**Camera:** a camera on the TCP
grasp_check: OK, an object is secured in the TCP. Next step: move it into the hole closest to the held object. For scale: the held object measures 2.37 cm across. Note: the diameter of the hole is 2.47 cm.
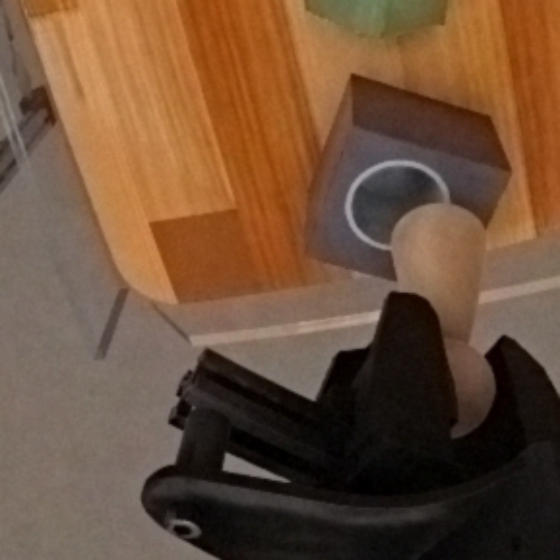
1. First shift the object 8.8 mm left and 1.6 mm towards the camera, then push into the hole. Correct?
No. Tilt the object's back end 5° right and 3° towards the camera, pivoting on its leading end. Then make that move, and guide it straight in.
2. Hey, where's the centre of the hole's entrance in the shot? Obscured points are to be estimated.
[398, 206]
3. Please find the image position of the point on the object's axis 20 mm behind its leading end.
[440, 293]
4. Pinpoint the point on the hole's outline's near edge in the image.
[391, 166]
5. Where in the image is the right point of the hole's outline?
[444, 199]
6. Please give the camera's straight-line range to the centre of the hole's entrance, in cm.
22.5 cm
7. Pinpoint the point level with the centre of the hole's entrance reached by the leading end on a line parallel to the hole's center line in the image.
[431, 206]
